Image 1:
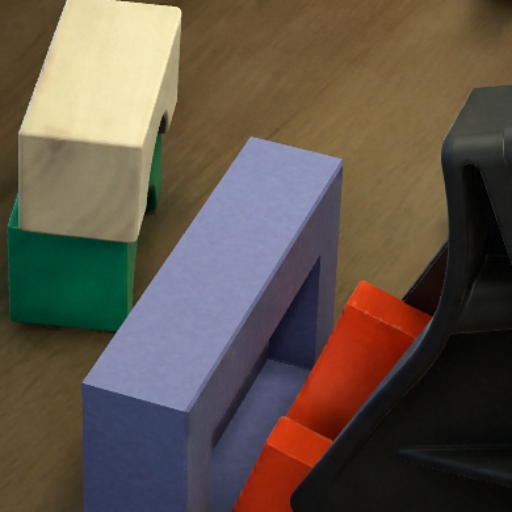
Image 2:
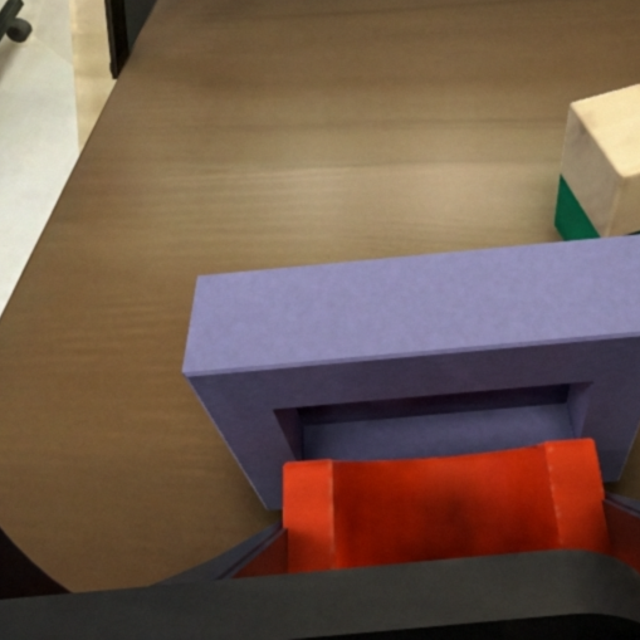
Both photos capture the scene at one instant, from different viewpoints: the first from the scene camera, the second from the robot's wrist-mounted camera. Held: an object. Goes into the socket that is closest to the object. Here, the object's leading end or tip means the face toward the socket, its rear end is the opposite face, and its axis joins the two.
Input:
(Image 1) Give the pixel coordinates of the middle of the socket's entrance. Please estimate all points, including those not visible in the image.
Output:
[265, 401]
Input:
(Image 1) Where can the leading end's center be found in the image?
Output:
[292, 401]
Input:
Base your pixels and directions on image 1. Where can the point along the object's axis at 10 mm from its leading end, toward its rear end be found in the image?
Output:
[333, 423]
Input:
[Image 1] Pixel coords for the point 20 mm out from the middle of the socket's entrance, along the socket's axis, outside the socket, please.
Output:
[354, 425]
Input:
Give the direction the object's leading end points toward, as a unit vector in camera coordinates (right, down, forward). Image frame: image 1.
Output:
[-0.88, -0.47, 0.09]
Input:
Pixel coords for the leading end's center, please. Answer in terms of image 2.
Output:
[437, 455]
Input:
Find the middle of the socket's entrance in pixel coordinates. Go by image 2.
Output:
[435, 430]
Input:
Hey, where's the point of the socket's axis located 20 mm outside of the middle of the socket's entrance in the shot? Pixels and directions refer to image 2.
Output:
[445, 530]
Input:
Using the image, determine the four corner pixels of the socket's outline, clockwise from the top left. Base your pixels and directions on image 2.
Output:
[272, 409], [594, 380], [577, 449], [301, 473]
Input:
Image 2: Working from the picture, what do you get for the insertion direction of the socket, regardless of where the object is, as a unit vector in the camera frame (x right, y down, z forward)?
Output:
[-0.05, -0.71, 0.70]
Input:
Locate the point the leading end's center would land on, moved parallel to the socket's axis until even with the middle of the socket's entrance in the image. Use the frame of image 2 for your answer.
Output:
[434, 426]
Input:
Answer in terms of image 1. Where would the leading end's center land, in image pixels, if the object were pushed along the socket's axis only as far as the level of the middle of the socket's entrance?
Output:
[265, 394]
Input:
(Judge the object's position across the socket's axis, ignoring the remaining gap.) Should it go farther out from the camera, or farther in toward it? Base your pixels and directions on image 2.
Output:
Farther out from the camera, 2 mm.
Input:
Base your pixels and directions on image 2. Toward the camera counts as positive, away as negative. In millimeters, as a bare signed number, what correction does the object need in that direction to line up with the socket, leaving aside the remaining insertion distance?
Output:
-2
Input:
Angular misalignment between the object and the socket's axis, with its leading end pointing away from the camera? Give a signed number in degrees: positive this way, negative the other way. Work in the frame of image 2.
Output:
-17
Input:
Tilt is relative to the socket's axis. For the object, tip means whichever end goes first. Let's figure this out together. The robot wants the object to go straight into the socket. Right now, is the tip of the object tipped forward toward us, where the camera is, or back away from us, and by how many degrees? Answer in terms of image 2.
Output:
Forward toward us, 17 degrees.
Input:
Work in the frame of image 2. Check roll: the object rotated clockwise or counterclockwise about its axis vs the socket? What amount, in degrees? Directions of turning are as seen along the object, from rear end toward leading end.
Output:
Clockwise, 1°
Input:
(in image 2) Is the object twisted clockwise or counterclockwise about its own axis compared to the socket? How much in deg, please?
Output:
Clockwise, 1°
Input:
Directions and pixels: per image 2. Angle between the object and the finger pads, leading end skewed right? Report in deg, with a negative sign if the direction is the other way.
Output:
1
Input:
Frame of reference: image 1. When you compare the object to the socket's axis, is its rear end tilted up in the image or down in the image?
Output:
Down
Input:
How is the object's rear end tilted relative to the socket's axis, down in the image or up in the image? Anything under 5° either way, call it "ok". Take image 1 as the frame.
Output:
Down
